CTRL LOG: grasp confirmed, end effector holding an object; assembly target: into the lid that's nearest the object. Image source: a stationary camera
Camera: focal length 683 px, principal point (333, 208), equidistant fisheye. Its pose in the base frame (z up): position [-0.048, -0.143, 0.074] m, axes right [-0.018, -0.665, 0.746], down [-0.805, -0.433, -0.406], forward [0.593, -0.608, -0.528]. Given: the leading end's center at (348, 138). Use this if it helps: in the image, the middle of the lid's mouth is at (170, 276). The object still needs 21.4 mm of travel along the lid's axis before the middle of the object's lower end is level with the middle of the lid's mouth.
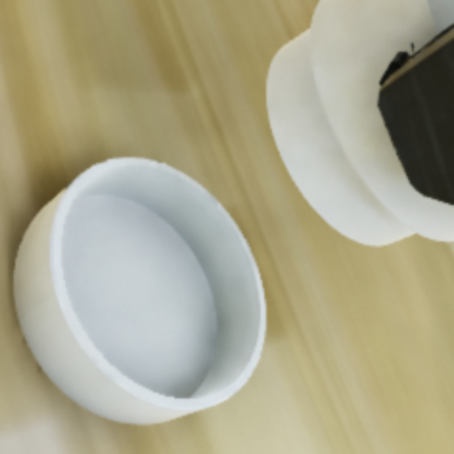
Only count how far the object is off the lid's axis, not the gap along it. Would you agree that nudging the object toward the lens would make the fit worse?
No

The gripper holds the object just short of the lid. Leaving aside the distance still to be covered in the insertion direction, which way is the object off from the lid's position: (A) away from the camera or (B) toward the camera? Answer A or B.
A

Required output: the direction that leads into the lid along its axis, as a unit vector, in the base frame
[0.00, 0.00, -1.00]

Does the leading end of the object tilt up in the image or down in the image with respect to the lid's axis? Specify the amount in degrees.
Up, 3.2 deg

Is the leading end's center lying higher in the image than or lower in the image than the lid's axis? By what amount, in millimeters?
Higher, 3 mm

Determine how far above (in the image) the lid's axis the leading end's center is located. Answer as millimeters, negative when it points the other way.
3

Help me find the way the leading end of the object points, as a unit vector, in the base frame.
[0.09, 0.00, -1.00]

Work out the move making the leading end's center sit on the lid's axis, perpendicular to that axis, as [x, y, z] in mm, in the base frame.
[-16.1, 9.8, 0.0]

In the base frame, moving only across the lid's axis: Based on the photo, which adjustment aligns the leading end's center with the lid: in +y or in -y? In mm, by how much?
+y, 10 mm

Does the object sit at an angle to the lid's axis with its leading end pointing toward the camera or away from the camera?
Away

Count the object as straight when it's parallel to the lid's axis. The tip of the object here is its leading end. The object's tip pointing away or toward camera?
away
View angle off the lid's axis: 43.4 deg
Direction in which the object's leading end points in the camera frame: [-0.74, 0.34, 0.58]
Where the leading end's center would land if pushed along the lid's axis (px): (236, 206)
